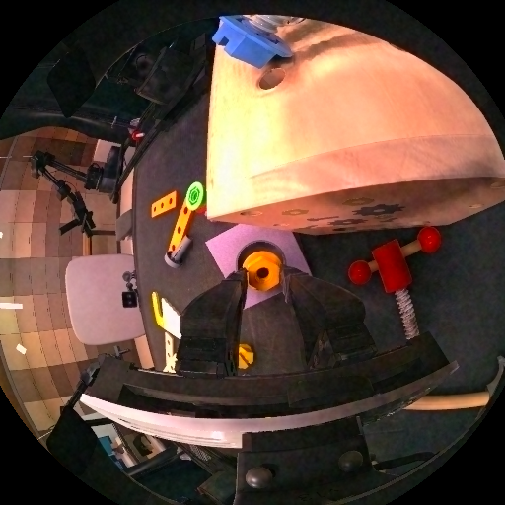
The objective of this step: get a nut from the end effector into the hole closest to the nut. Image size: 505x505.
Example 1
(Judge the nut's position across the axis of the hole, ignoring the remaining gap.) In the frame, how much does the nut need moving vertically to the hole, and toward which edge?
4.0 mm, toward the top edge
